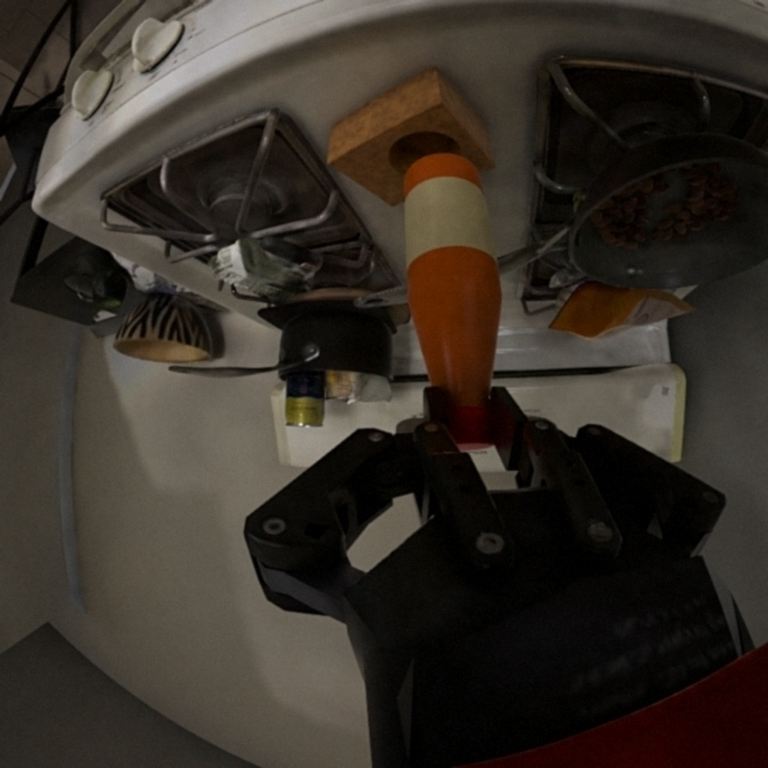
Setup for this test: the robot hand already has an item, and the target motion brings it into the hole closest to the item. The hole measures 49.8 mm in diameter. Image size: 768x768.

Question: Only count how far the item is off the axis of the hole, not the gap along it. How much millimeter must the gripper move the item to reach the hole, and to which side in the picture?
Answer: 9.2 mm to the left

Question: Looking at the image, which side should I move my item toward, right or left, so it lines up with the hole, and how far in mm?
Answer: Left, 9.2 mm

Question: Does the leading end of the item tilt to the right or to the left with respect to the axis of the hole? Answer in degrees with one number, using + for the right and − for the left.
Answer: -1

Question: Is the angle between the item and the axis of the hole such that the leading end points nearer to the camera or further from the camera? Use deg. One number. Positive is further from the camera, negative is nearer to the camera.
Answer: 9

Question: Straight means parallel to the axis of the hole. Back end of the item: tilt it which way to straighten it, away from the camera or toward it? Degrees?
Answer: Away from the camera, 9°
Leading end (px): (441, 179)
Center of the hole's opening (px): (425, 157)
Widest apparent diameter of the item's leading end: 72 px
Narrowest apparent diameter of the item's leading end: 51 px
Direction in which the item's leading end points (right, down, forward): [0.01, -0.95, 0.30]
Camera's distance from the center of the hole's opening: 26.6 cm
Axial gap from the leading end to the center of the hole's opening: 21.2 mm
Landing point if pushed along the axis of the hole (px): (439, 155)
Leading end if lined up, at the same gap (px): (427, 180)
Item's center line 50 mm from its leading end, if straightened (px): (447, 245)
